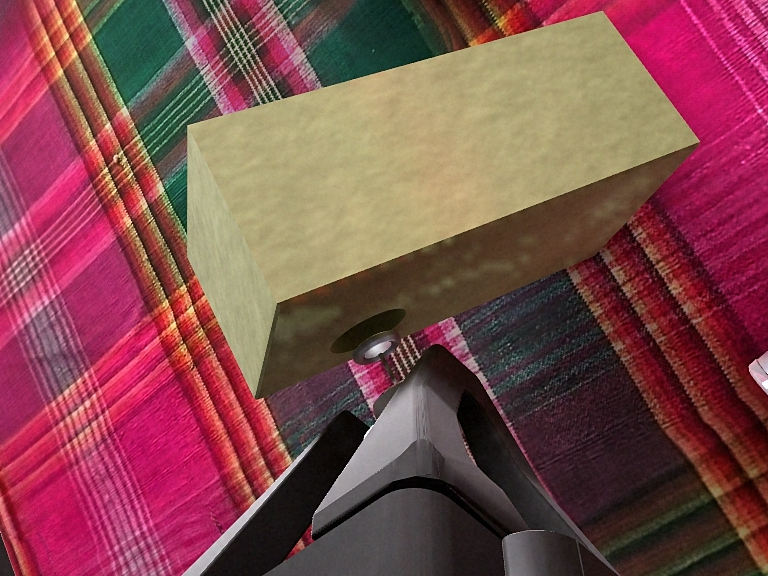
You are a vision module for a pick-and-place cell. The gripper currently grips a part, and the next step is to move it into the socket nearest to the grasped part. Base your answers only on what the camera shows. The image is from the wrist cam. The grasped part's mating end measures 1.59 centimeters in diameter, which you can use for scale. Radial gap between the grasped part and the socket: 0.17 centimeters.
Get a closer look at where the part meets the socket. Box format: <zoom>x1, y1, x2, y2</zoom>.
<zoom>280, 250, 450, 420</zoom>
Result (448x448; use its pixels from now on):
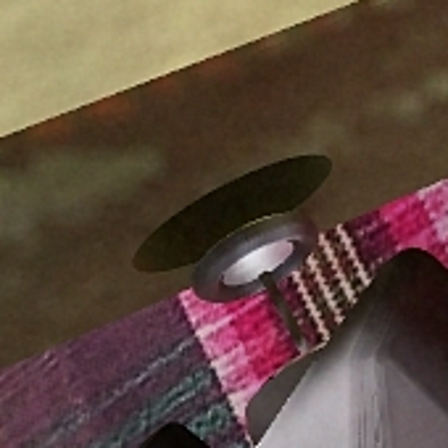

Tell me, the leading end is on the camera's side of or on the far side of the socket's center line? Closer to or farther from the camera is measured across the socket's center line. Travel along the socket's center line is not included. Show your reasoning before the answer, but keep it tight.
Leading end at (246,242), socket at (233,214)
Gap along the axis ≈ 0.7 mm
Pushed straight in, it lands at (243,236)
Its miss has a component of 23.6 px away from the camera
Scale that way ≈ 2.93 px/mm
Offset = 23.6 / 2.93 = 8.1 mm
Answer: far side

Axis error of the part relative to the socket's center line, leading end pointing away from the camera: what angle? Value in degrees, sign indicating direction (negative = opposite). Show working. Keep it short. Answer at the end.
If it were straight, the part would be seen about 76° from end-on
It's seen about 70° from end-on
Its rear end leans 76 - 70 = 6° towards the camera, so its leading end points away from the camera
Answer: 6
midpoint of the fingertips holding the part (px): (332,386)
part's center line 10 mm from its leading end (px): (298,336)
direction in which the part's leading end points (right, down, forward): [-0.46, -0.80, 0.39]
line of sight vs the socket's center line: 75°
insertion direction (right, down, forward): [-0.46, -0.83, 0.30]
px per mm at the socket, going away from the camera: 3.1
